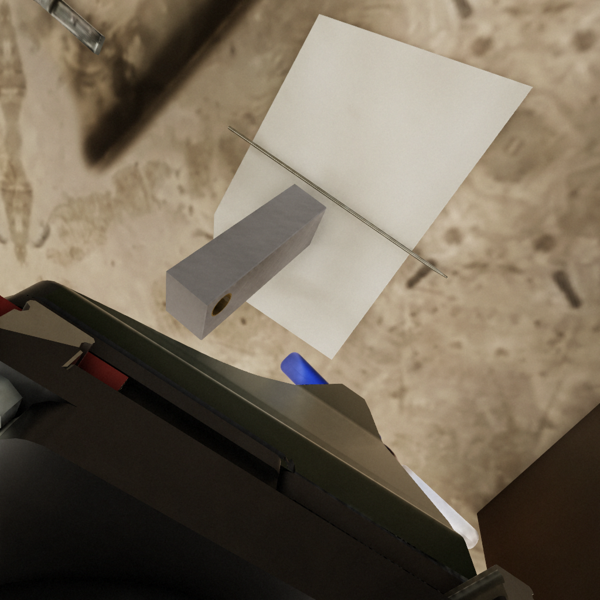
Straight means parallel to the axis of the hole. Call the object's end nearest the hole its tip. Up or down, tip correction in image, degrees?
Down 4.3°

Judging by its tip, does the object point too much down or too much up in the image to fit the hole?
up

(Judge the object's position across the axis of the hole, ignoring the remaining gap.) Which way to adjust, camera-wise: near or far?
Near.

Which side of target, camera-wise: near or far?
Far.
